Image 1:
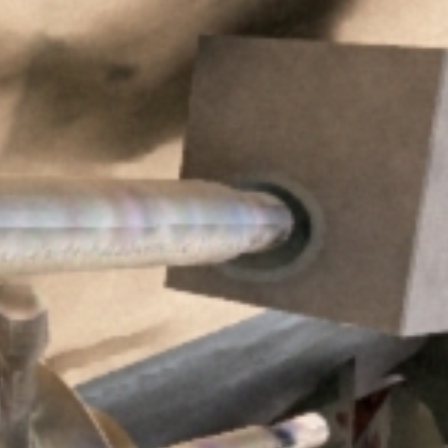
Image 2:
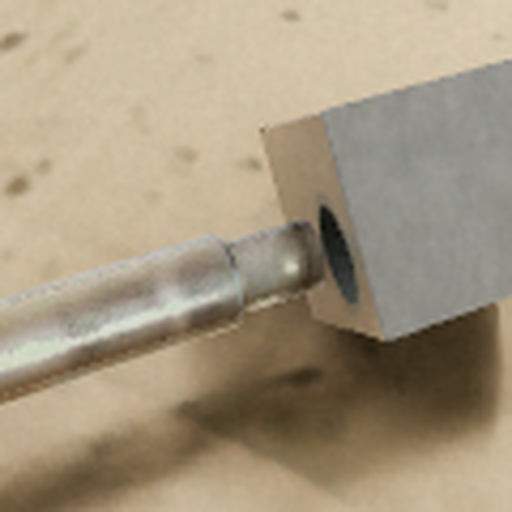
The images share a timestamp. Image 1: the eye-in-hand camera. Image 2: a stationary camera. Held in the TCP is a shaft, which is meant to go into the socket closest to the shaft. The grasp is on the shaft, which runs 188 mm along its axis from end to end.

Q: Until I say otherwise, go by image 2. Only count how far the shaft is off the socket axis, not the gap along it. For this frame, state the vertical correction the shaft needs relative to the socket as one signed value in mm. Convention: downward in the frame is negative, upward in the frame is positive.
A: -1.7 mm

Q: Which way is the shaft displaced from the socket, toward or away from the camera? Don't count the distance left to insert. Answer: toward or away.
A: away
